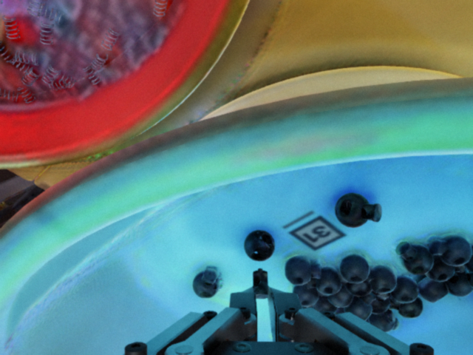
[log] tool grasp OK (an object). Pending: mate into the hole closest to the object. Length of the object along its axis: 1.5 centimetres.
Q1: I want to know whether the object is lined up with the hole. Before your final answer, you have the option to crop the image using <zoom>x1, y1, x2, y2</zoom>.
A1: <zoom>230, 220, 330, 320</zoom>
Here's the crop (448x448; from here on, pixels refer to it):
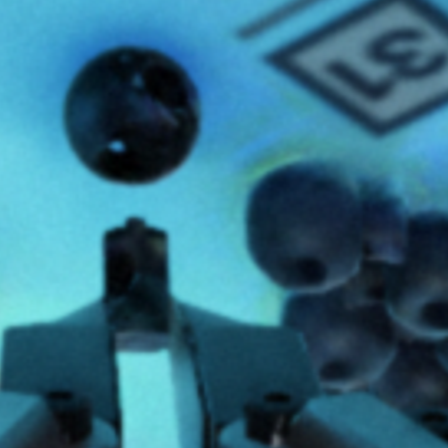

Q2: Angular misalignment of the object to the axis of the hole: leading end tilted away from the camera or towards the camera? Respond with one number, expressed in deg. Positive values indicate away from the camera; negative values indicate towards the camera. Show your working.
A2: If it were straight, the object would be seen about 58° from end-on
It's seen about 70° from end-on
Its tail end leans 70 - 58 = 12° away from the camera, so its leading end points towards the camera
Final answer: -12

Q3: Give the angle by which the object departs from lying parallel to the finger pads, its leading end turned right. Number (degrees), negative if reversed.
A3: 0

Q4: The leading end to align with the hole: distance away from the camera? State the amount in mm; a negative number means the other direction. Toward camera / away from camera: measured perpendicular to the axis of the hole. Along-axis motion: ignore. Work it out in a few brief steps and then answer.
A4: Leading end at [134, 220], hole at [132, 160]
Gap along the axis ≈ 7.7 mm
Pushed straight in, it lands at [133, 167]
Its miss has a component of 7.1 px away from the camera
Scale that way ≈ 4.41 px/mm
Offset = 7.1 / 4.41 = 1.6 mm
Final answer: -1.6

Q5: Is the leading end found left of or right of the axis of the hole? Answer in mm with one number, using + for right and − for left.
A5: 0.1
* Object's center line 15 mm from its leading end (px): [138, 339]
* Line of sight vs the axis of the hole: 56°
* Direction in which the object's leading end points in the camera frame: [0.00, -0.84, 0.54]
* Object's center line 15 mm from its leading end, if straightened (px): [136, 329]
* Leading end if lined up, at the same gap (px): [133, 213]
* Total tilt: 12°
